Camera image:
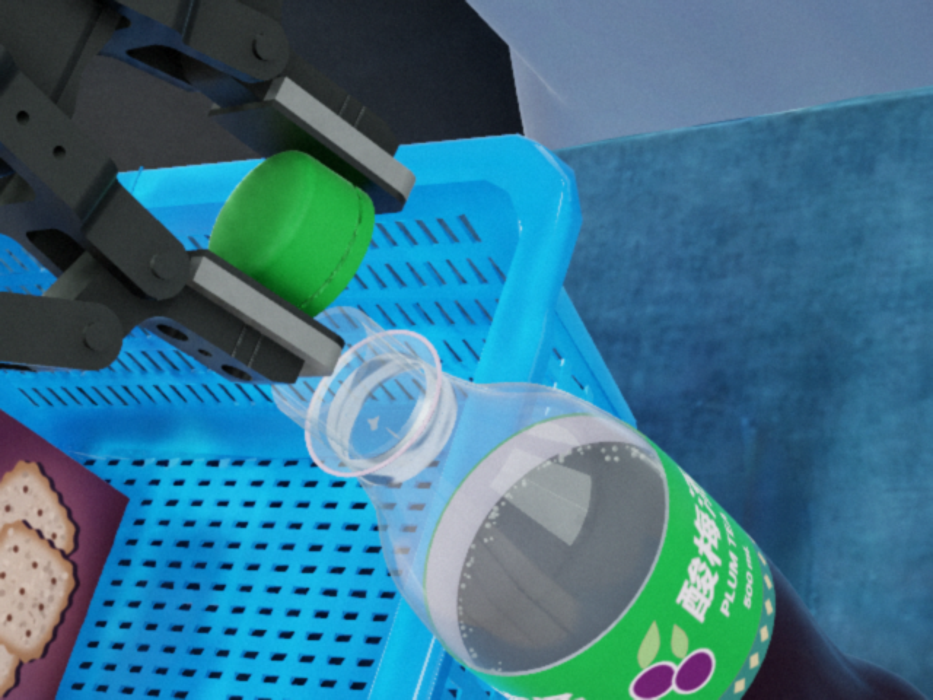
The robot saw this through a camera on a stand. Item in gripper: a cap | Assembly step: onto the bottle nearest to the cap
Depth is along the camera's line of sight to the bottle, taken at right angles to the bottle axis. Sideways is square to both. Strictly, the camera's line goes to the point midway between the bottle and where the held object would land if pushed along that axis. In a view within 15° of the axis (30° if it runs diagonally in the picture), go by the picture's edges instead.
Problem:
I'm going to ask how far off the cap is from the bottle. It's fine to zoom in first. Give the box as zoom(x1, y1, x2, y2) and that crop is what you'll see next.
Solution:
zoom(160, 110, 550, 500)
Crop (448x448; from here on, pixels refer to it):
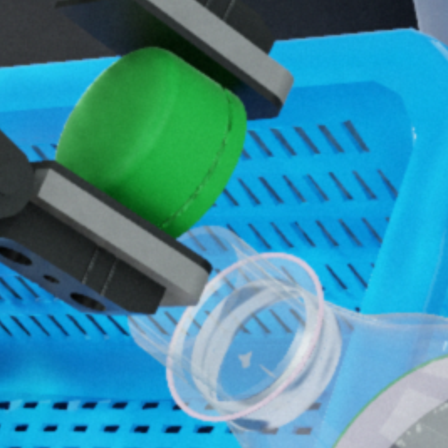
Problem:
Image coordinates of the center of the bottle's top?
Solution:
(186, 289)
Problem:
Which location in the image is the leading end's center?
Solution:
(183, 170)
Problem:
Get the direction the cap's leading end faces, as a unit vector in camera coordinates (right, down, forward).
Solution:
[0.70, 0.48, 0.53]
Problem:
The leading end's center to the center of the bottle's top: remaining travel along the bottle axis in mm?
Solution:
11 mm
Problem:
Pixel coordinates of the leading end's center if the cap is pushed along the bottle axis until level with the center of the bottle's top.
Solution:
(223, 203)
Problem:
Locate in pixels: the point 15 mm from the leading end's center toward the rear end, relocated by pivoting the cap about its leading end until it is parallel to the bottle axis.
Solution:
(129, 123)
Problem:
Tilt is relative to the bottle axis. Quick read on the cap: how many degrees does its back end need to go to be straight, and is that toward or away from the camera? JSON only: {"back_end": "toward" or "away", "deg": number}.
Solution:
{"back_end": "toward", "deg": 10}
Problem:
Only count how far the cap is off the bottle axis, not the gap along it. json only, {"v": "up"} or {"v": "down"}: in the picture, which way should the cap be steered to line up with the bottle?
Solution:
{"v": "down"}
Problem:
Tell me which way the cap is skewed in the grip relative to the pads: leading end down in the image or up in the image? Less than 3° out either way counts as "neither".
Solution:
neither
